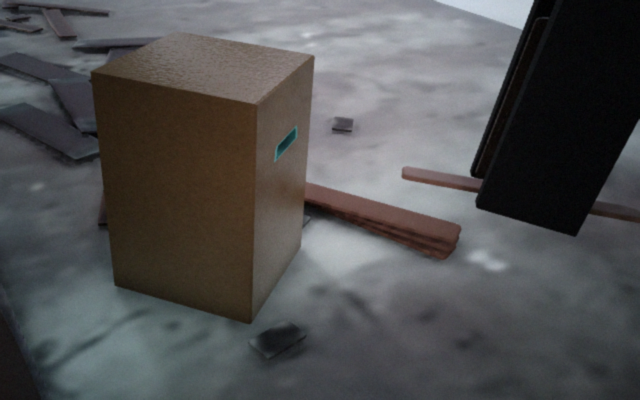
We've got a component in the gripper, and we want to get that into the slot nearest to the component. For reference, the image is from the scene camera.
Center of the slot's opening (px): [286, 142]
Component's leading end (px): [401, 171]
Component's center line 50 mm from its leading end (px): [587, 205]
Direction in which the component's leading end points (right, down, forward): [-0.98, -0.19, 0.08]
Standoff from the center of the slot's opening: 31.7 mm
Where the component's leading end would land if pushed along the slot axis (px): [293, 148]
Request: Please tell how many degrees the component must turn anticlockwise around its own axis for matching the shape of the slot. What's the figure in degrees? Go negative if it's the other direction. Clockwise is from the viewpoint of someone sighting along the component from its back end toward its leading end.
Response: +13
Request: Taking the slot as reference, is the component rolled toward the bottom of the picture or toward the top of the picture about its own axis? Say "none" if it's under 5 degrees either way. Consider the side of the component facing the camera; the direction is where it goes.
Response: Up
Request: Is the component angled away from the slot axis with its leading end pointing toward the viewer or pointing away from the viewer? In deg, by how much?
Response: Toward, 9 degrees
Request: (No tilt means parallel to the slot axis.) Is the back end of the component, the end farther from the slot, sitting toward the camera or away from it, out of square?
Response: Away from it
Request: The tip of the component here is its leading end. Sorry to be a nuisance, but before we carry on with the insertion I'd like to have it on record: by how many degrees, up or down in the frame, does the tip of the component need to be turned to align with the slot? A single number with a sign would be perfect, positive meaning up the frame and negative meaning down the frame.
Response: +2°
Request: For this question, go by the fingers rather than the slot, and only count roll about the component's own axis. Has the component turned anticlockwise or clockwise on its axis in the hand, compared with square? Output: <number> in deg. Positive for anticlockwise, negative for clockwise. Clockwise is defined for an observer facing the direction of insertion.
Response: -8
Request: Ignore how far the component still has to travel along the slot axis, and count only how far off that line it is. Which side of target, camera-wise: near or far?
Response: Far.
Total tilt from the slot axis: 9 degrees
